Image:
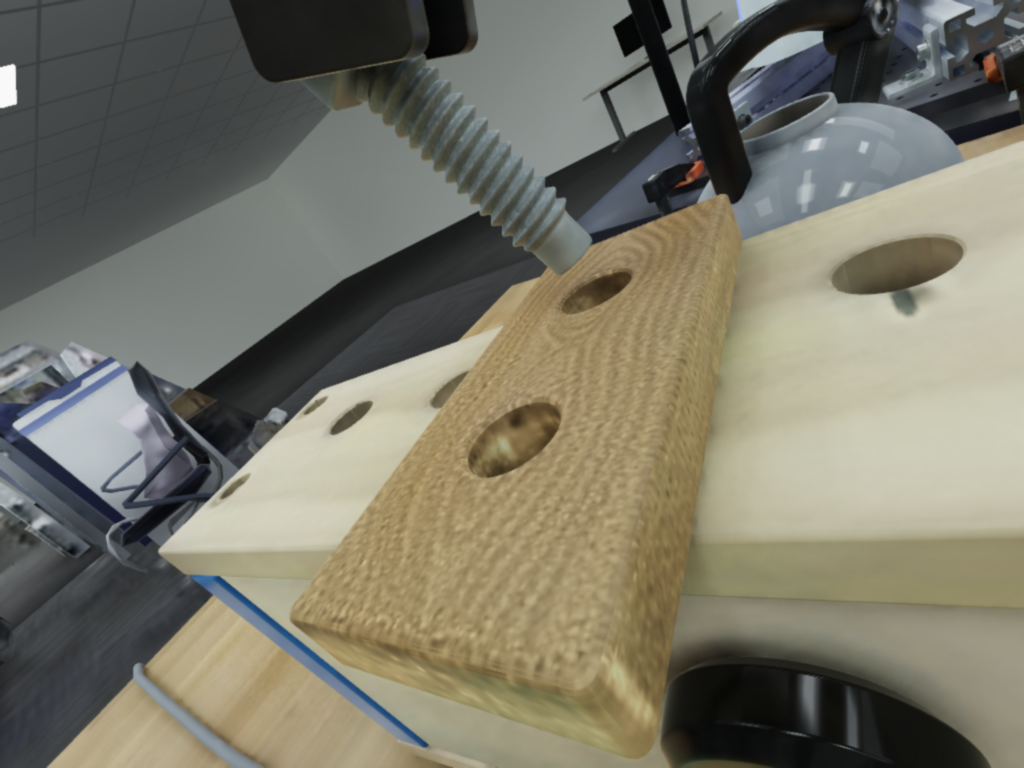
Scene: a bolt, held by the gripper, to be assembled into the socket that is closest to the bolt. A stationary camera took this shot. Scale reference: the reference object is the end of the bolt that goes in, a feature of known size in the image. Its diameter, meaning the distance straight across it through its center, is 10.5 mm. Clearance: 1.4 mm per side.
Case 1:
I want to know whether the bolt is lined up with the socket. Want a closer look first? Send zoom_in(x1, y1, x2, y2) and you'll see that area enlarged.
zoom_in(320, 0, 730, 410)
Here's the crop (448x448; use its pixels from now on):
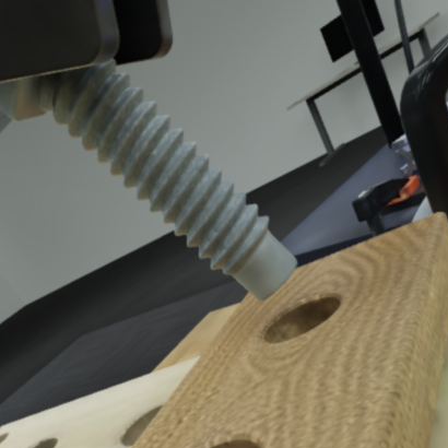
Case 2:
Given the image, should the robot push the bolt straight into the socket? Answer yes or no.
No. Swing the bolt's top 17.9 deg right and 3.9 deg toward the camera, pivoting on its bottom. Then guide it straight in.
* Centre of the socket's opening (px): (299, 317)
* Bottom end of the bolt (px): (279, 282)
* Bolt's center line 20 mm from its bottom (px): (182, 187)
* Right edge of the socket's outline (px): (338, 297)
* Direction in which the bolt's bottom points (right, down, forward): [0.74, 0.62, 0.26]
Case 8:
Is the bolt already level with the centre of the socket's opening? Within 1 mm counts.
No
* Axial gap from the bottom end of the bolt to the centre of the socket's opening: 7 mm
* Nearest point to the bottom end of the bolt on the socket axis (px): (281, 281)
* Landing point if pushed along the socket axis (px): (297, 318)
